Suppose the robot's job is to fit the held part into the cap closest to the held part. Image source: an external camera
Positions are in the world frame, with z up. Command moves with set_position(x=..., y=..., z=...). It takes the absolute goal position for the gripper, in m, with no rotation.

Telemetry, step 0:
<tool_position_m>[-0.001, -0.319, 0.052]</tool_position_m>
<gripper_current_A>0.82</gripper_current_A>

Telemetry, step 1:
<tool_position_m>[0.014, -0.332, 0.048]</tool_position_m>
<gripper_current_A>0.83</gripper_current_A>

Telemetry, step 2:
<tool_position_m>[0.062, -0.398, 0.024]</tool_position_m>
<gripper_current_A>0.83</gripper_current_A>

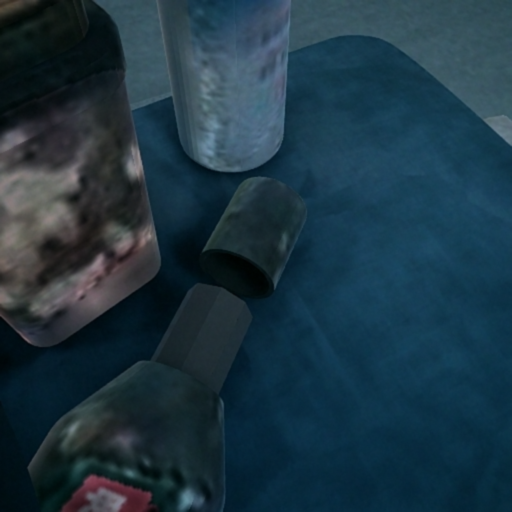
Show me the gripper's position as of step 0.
[-0.001, -0.319, 0.052]
